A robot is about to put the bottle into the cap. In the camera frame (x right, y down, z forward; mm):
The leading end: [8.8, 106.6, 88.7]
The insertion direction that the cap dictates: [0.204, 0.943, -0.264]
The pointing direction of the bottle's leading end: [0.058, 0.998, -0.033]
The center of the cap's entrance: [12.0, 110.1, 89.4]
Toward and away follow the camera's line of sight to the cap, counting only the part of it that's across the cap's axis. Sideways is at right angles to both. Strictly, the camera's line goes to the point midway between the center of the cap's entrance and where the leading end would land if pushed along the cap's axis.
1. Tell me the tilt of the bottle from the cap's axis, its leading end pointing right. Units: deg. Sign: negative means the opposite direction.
-7.4
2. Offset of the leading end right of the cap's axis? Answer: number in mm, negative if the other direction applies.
-2.5
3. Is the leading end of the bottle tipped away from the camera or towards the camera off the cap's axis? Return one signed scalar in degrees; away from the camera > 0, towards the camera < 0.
+14.3
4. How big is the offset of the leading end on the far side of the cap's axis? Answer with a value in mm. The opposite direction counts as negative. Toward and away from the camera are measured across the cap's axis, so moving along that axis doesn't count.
-1.5
